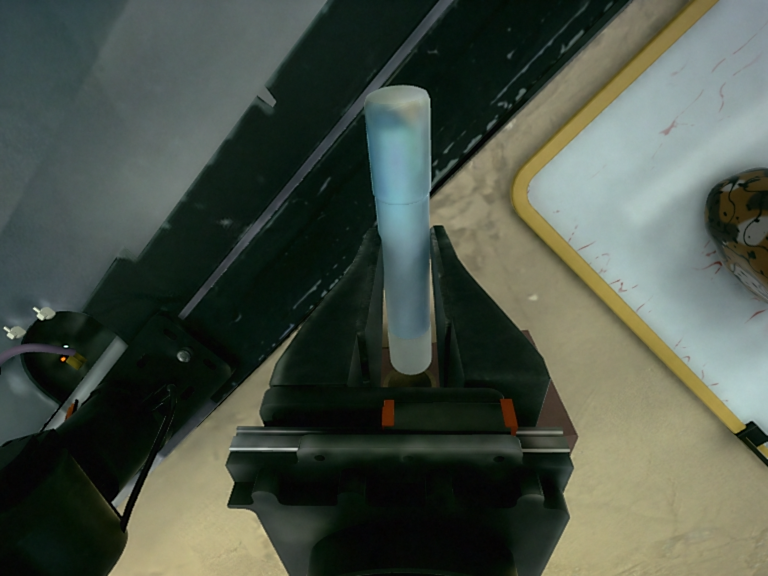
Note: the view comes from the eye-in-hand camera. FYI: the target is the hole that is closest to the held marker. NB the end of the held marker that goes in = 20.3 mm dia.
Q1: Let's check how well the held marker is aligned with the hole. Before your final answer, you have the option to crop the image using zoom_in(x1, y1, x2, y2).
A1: zoom_in(260, 230, 510, 480)
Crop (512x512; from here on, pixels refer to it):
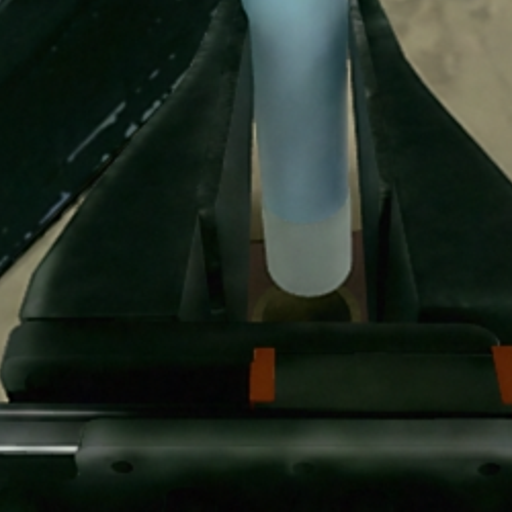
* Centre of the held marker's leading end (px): (309, 266)
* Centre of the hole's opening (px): (306, 318)
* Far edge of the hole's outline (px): (302, 282)
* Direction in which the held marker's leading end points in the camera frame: [0.08, 0.77, 0.63]
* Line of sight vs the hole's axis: 34°
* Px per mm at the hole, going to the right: 3.9
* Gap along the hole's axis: 19 mm
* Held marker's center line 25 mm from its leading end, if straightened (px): (302, 199)
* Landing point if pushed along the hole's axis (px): (313, 310)
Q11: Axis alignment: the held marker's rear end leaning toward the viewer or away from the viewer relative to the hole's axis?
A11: Away
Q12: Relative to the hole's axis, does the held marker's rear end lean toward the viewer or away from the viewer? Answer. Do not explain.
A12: Away
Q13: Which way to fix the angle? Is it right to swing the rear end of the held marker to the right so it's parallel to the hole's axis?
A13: No
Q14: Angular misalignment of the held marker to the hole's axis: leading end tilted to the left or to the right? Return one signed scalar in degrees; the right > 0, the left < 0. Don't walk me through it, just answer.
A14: -2
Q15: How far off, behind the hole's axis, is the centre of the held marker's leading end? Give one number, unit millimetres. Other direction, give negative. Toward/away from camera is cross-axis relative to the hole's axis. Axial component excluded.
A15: 2
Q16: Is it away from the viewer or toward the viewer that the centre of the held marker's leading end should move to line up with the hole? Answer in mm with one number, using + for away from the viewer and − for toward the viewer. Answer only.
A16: -2
